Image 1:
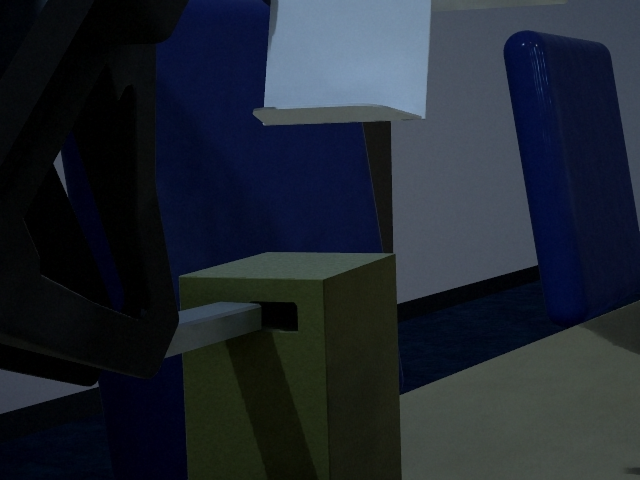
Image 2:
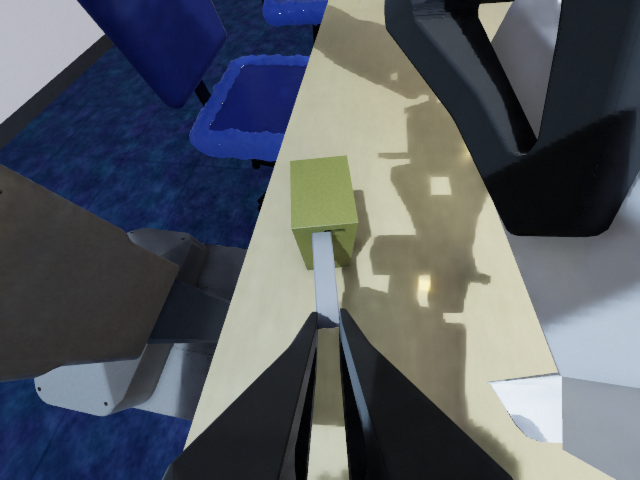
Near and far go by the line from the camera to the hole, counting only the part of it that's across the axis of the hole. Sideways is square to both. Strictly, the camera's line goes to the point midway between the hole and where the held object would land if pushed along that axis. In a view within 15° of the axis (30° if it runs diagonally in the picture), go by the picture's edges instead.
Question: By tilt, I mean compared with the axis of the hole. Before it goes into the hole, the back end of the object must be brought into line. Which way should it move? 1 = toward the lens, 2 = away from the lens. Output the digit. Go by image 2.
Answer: 2
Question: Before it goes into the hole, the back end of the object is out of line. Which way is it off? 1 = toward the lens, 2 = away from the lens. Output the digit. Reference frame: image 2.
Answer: 1
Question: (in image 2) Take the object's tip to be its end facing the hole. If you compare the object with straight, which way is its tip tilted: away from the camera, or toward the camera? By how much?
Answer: Away from the camera, 2.6 degrees
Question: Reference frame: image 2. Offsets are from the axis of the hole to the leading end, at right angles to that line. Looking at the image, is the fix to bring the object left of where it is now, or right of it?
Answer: The fix is to bring it right.
